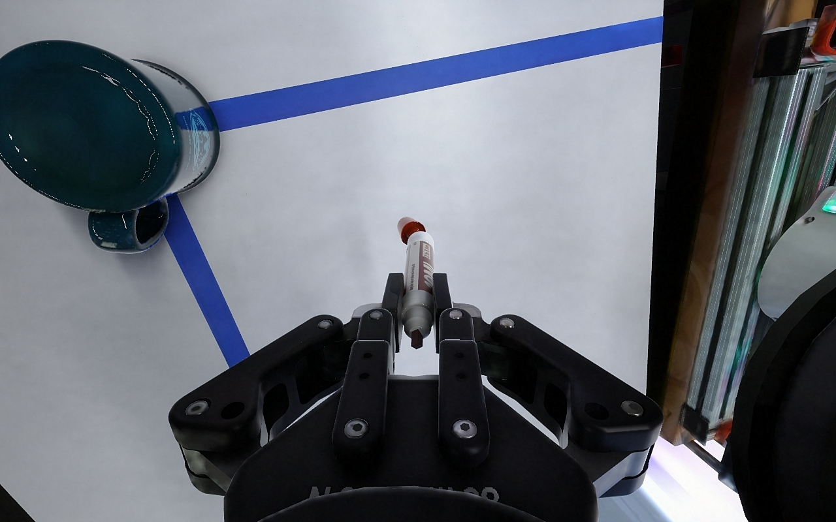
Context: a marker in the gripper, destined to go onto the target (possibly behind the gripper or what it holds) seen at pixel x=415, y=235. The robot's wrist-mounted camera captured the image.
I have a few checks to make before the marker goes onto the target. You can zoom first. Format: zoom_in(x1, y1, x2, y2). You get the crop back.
zoom_in(380, 190, 480, 290)
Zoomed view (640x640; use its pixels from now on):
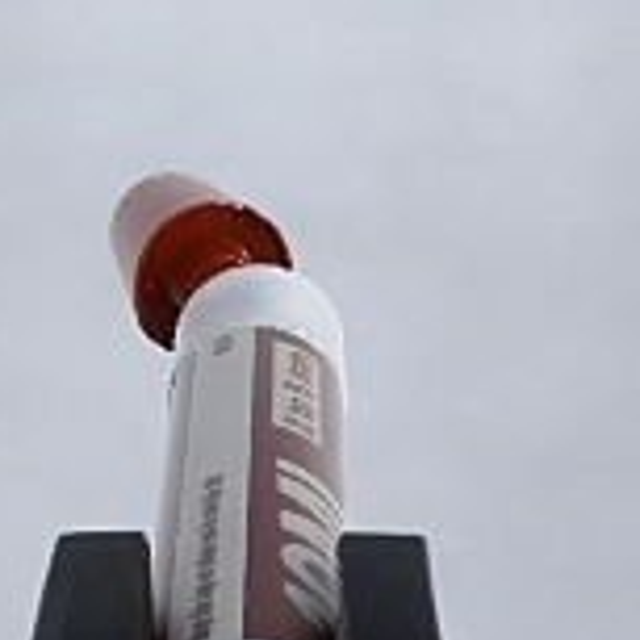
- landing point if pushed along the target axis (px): x=237, y=319

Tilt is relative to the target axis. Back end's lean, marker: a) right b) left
b

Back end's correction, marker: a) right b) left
a
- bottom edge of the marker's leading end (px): x=259, y=419

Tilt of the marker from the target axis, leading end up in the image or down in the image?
up

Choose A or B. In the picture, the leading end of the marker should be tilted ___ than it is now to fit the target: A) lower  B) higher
A
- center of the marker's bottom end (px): x=259, y=342

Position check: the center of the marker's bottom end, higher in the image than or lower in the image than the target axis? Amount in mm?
lower, 2.8 mm

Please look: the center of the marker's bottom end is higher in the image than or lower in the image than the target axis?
lower
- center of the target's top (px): x=227, y=294
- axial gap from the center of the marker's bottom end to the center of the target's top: 9.1 mm

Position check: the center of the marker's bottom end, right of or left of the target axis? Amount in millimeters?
right, 1.2 mm

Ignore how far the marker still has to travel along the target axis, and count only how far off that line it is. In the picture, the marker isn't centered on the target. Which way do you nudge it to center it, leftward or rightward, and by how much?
Leftward, 1.2 mm
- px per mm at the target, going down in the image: 8.8
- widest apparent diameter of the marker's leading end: 167 px
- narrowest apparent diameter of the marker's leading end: 155 px
